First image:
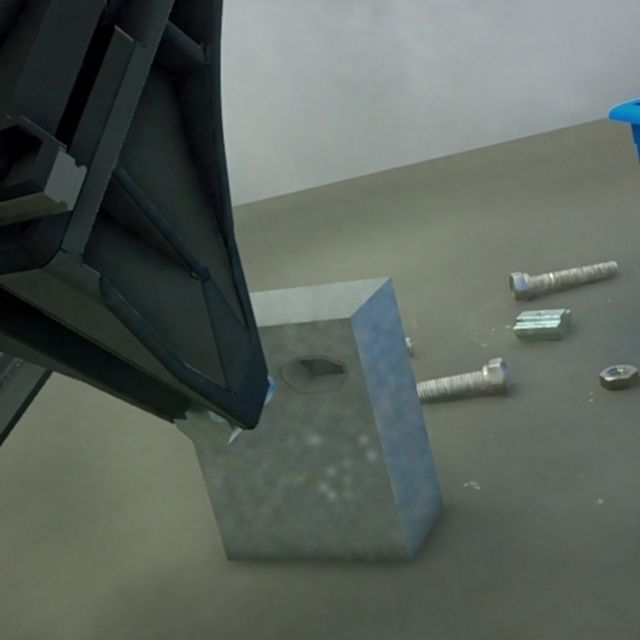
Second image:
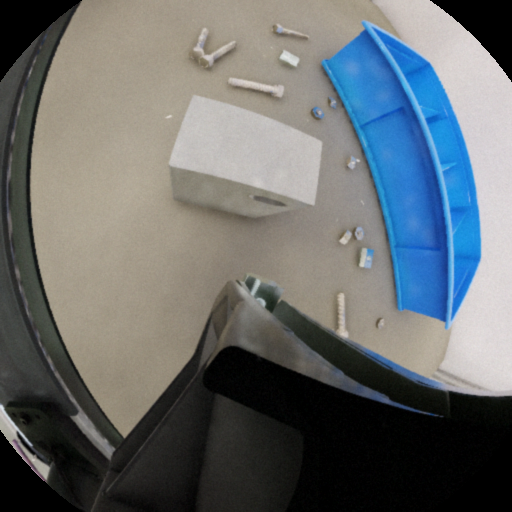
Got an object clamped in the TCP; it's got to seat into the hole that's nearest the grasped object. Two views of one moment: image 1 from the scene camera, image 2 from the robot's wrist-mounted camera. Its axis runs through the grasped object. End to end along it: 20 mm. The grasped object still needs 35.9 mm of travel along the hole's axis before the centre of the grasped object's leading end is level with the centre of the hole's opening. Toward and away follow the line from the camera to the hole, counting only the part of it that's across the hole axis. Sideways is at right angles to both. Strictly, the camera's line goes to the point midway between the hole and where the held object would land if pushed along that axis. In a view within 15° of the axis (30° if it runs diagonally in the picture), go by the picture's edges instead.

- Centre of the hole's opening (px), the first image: (313,374)
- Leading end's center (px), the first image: (247,383)
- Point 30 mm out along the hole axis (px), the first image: (269,419)
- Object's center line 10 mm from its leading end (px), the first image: (225,405)
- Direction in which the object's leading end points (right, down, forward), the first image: [0.51, -0.53, 0.68]
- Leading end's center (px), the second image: (265,280)
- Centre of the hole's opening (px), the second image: (268,201)
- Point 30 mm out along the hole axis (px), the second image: (256,262)
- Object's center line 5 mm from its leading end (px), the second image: (259,290)
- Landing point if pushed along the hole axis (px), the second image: (280,196)
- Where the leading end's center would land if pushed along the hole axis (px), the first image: (302,331)
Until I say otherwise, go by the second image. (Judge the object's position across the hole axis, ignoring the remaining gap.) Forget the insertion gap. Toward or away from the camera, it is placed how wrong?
Too much toward the camera
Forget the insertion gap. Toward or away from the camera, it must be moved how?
Away from the camera
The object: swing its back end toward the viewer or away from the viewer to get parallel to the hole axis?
Toward
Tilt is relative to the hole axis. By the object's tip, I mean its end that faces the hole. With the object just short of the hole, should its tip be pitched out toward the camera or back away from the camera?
Back away from the camera
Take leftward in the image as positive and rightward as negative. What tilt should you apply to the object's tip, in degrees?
15.0°
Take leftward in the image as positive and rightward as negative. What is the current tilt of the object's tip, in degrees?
-15.0°
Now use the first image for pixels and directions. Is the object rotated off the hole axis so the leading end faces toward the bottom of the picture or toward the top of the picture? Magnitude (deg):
1.8 degrees up
